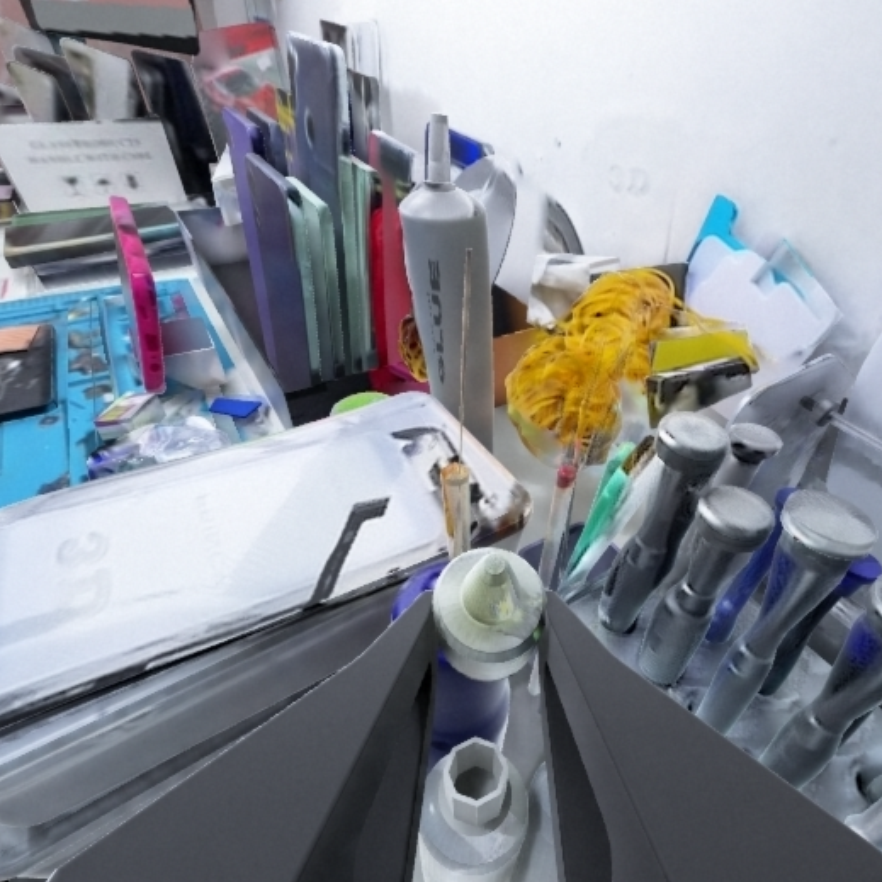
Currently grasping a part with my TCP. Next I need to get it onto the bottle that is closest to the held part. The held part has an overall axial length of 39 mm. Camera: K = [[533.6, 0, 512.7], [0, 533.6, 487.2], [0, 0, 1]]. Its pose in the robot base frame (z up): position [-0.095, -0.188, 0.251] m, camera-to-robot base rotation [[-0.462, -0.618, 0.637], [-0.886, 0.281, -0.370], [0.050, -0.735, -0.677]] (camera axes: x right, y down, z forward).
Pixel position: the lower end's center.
(486, 629)
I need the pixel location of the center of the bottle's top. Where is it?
(475, 770)
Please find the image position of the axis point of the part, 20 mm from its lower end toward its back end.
(488, 600)
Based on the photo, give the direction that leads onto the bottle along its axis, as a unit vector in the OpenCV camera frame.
[-0.05, 0.73, 0.68]
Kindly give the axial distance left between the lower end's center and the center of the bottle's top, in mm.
54.5
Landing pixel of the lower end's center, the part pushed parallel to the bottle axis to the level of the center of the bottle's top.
(483, 732)
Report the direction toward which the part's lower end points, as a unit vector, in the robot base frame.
[0.25, -0.12, -0.96]
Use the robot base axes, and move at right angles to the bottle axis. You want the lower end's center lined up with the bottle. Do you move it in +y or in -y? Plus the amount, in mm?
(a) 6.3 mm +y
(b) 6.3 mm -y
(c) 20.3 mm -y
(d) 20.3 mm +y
a
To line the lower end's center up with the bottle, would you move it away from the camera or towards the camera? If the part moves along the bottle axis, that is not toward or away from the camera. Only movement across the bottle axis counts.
towards
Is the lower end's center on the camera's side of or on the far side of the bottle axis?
far side
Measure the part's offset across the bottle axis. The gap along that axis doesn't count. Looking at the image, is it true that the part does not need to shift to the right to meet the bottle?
Yes
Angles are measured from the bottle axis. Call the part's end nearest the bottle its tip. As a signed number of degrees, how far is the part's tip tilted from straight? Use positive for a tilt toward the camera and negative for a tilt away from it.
-16.4°
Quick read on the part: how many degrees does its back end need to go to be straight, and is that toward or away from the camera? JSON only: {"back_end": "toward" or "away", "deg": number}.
{"back_end": "away", "deg": 16.4}
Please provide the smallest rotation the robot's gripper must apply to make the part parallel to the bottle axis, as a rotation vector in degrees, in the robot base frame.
[7, 15, 0]
